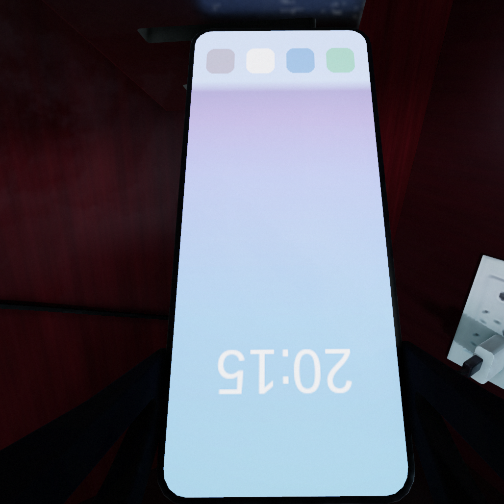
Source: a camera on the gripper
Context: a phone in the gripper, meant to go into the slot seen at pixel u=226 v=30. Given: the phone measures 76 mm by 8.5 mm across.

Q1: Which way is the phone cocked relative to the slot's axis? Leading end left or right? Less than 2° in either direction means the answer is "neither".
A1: neither

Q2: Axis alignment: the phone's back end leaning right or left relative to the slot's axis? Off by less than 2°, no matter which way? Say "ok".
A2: ok

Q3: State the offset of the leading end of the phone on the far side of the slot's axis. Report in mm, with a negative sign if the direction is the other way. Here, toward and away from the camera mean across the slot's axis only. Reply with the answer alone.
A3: -4.1

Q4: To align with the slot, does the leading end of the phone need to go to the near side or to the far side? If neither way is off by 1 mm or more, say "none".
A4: far side
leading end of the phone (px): (280, 34)

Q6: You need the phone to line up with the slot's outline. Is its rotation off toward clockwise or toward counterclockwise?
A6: It's off toward clockwise.

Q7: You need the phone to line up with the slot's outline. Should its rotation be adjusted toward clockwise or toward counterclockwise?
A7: It should be adjusted toward counterclockwise.
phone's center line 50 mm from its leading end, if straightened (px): (281, 147)
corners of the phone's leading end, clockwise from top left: (200, 26), (360, 25), (355, 41), (205, 42)

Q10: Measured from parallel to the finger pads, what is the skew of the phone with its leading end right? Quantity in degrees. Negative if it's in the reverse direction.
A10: 0
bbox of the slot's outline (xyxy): [135, 17, 316, 43]

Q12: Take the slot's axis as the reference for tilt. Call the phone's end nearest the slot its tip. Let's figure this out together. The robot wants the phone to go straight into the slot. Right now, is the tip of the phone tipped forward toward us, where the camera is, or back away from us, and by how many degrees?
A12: Back away from us, 12 degrees.

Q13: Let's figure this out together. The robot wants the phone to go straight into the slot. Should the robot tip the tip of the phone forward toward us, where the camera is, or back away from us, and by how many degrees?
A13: Forward toward us, 12 degrees.
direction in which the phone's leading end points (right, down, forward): [-0.01, -0.96, 0.26]
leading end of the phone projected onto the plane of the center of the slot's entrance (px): (280, 27)
